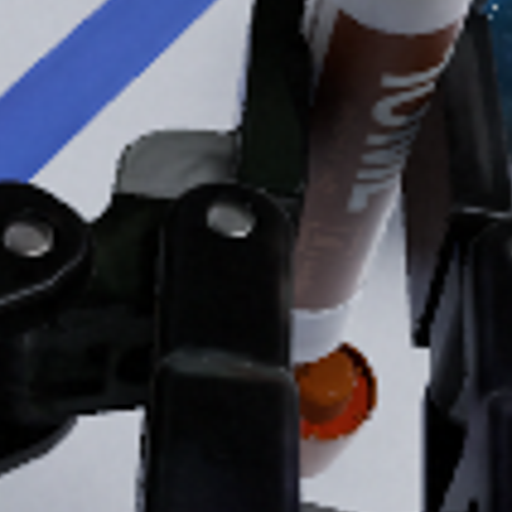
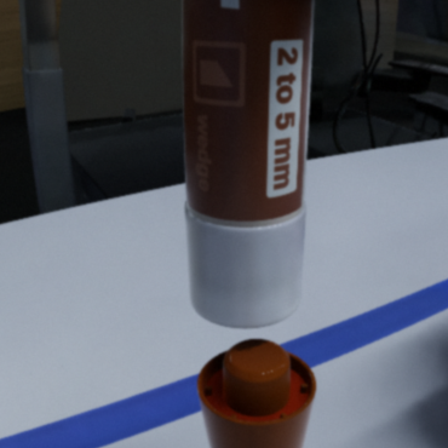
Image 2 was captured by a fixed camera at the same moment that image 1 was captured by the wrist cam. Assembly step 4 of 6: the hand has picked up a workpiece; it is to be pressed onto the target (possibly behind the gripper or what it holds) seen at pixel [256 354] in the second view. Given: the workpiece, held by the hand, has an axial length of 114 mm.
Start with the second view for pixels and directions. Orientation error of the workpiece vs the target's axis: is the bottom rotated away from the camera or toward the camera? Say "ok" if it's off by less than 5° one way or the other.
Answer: ok
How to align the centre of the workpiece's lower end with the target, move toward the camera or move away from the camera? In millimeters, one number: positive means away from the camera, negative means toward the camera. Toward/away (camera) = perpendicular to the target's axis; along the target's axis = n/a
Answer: -9.4
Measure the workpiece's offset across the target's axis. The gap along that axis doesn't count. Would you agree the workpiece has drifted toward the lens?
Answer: No
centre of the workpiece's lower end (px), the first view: (290, 311)
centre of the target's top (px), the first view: (323, 371)
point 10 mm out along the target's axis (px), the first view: (334, 343)
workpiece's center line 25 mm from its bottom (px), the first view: (316, 230)
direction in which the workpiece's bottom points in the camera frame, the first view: [-0.18, 0.68, 0.71]
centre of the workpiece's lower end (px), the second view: (245, 296)
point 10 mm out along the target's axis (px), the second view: (257, 300)
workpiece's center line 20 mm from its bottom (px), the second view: (245, 180)
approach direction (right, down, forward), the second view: [-0.03, 0.88, 0.48]
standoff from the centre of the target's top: 4.4 mm
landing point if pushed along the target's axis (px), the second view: (245, 319)
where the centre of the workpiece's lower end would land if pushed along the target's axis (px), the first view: (286, 324)
